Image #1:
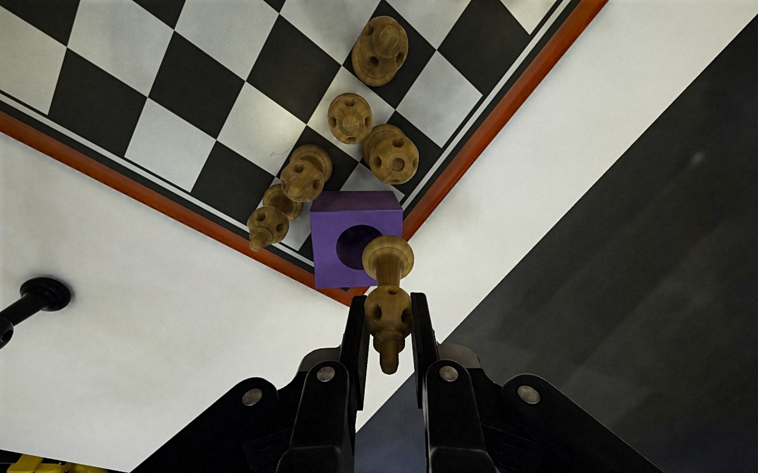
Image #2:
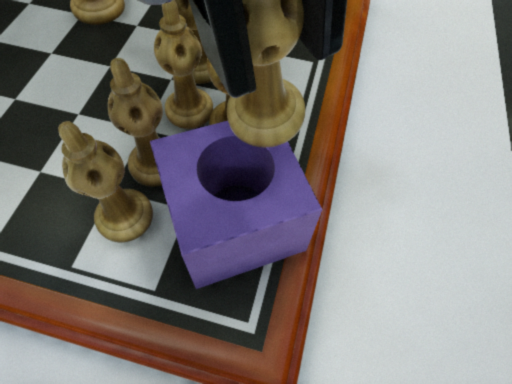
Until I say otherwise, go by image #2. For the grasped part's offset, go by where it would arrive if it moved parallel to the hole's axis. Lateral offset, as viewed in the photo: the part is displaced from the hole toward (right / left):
Right

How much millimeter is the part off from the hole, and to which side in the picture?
11 mm to the right

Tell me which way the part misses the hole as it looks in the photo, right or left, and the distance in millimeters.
Right, 11 millimeters

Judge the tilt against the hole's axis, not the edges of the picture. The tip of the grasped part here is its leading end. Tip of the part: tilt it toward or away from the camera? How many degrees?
Toward, 7°

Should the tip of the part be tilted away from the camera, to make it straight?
No

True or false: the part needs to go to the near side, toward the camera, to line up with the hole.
True

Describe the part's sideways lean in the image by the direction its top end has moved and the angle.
Left, 5°

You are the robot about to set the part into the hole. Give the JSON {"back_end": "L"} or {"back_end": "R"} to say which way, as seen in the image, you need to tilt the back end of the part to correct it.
{"back_end": "R"}
